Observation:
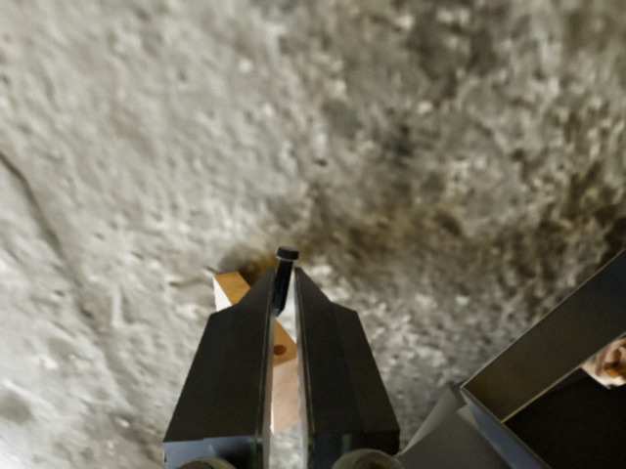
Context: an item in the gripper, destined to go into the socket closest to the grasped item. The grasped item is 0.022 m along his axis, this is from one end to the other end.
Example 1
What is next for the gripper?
Tilt the item's tail end 11.6 deg left and 12.0 deg closer to the camera, pivoting on its leading end. Move the item 1 mm right and 5 mm farther from the camera. Then guide it straight in.
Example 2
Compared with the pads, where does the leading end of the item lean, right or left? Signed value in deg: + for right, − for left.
-10.5
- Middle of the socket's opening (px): (279, 349)
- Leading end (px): (275, 316)
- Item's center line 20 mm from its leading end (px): (287, 254)
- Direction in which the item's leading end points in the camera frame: [-0.19, 0.98, 0.11]
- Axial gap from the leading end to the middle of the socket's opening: 17 mm
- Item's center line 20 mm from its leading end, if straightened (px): (274, 258)
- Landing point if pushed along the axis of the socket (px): (277, 359)
